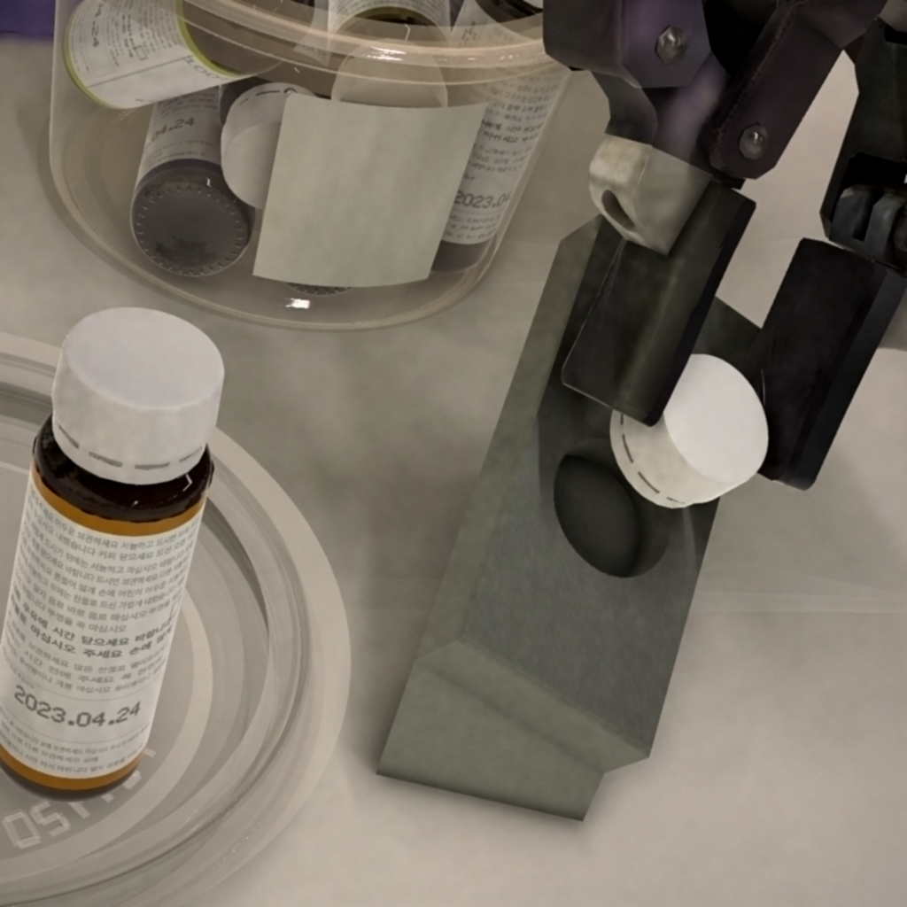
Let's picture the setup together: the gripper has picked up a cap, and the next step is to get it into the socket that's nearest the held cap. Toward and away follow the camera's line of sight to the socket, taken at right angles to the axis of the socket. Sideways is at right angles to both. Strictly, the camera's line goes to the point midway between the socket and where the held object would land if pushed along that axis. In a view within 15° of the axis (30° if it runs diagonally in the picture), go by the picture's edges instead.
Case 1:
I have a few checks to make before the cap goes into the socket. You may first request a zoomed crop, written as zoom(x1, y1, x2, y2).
zoom(430, 350, 850, 770)
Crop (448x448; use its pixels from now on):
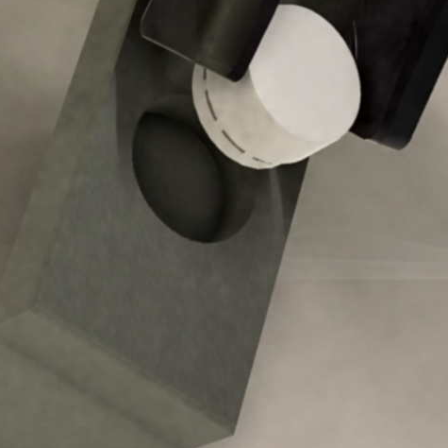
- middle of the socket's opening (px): (195, 168)
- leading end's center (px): (247, 102)
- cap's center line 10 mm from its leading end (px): (290, 80)
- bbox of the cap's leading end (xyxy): [191, 36, 301, 169]
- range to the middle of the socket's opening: 35.3 cm
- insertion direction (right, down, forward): [-0.55, 0.32, 0.77]
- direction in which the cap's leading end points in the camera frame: [-0.55, 0.31, 0.77]
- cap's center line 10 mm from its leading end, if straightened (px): (289, 80)
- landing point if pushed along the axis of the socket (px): (203, 125)

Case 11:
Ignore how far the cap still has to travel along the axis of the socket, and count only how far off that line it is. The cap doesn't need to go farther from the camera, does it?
No, it doesn't.

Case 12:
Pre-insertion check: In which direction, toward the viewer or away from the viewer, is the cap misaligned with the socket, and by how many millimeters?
Away from the viewer, 5.6 mm
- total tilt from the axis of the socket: 0°
